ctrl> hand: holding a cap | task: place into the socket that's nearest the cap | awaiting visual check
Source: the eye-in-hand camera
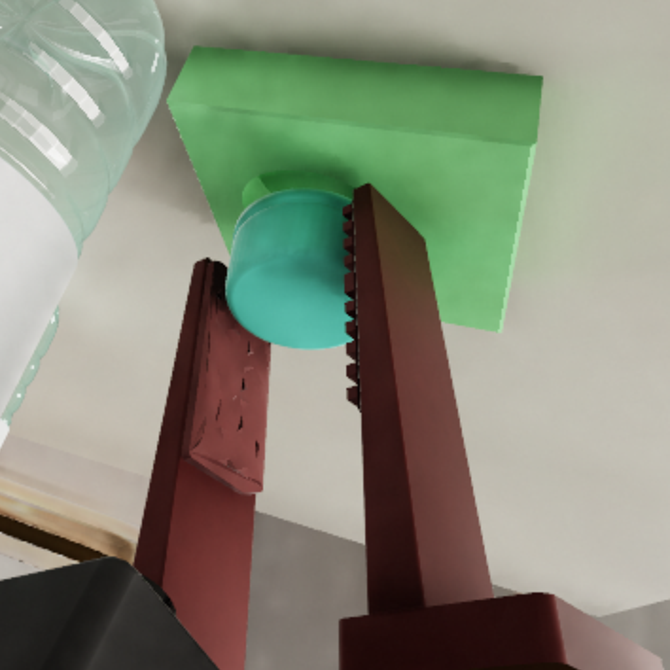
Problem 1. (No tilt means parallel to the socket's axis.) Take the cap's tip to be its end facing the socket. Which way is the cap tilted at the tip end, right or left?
Left

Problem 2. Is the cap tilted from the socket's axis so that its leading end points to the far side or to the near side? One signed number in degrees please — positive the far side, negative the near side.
15

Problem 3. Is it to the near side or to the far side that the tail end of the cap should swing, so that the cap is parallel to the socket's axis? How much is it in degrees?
15 degrees to the far side

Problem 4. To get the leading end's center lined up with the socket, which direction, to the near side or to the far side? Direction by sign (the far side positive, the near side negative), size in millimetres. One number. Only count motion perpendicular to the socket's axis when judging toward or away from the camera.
-0.3

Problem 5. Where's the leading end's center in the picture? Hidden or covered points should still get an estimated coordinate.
[308, 243]

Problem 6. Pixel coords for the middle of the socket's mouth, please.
[314, 217]

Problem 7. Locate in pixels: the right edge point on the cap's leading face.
[381, 258]

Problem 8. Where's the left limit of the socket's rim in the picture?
[242, 195]

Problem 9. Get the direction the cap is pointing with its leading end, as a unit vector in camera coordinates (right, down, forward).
[0.10, -0.64, 0.76]

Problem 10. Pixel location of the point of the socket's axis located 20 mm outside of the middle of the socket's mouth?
[291, 295]

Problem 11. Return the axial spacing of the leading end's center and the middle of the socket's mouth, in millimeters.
6.8

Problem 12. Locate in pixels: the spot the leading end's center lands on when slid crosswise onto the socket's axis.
[307, 242]

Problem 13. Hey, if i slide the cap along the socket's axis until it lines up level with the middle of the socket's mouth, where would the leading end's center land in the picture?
[316, 218]
